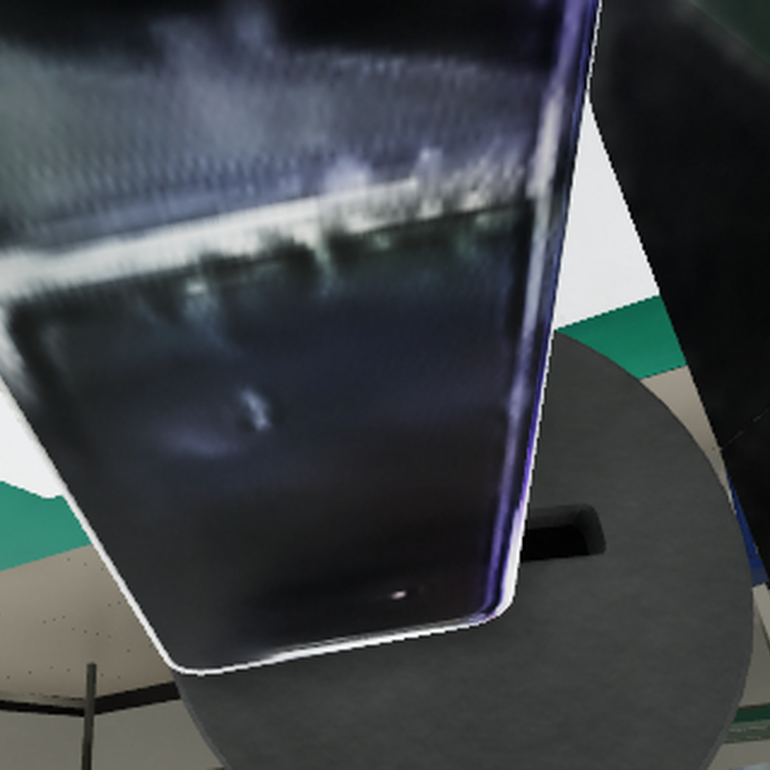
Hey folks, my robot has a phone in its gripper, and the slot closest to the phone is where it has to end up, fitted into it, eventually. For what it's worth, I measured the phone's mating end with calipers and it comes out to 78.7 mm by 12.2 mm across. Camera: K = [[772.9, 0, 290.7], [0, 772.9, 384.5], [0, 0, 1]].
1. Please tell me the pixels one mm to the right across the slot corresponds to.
4.1
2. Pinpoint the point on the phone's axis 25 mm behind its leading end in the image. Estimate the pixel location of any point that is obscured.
x=328, y=574
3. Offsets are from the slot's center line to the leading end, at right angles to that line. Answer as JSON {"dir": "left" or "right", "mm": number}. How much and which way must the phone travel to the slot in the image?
{"dir": "right", "mm": 25}
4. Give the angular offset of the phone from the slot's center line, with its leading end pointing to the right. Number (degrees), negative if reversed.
1
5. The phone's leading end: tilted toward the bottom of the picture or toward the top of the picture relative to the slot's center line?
Down
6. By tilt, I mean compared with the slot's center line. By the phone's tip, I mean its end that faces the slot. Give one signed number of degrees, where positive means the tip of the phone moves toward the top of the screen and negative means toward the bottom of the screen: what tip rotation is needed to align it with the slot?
14
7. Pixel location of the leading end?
x=339, y=627
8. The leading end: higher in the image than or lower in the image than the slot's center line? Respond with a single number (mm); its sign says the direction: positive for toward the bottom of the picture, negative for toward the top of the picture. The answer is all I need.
21
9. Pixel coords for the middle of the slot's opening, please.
x=438, y=544
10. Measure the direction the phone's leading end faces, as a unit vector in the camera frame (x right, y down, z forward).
[0.14, 0.68, 0.72]
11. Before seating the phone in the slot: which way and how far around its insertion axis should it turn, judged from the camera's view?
clockwise 5°
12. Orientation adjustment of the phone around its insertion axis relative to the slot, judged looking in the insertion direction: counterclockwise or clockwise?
clockwise
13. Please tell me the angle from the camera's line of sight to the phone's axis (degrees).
26
